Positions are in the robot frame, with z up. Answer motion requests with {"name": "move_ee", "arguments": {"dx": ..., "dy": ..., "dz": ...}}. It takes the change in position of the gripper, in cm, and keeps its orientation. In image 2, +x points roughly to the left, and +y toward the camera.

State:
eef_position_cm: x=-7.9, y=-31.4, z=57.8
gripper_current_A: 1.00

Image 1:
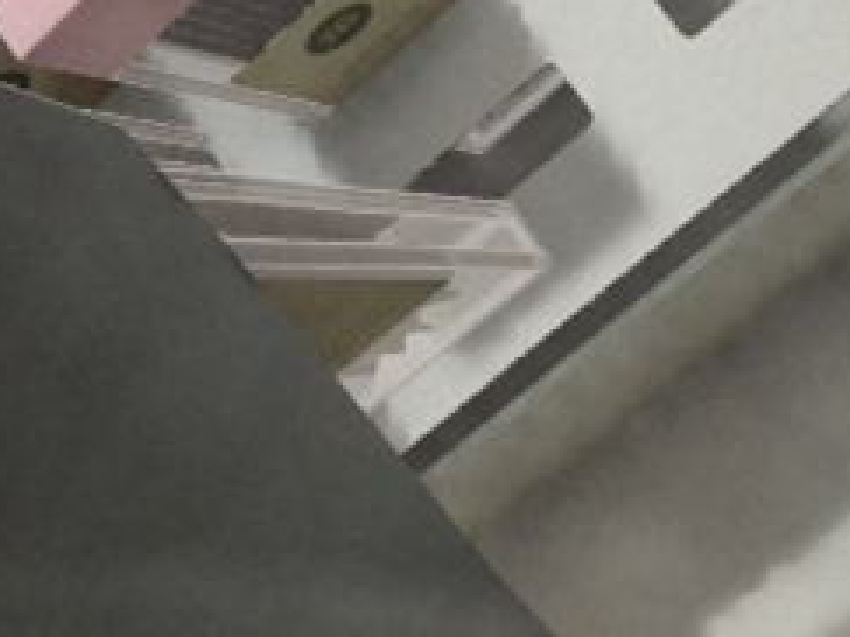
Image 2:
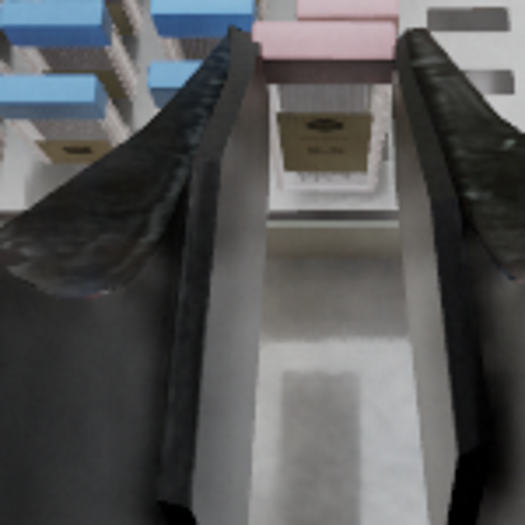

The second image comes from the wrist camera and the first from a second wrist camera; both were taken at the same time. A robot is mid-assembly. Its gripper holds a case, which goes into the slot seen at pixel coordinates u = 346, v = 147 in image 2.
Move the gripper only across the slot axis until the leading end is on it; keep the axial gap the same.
{"name": "move_ee", "arguments": {"dx": -0.4, "dy": -1.1, "dz": 0.0}}
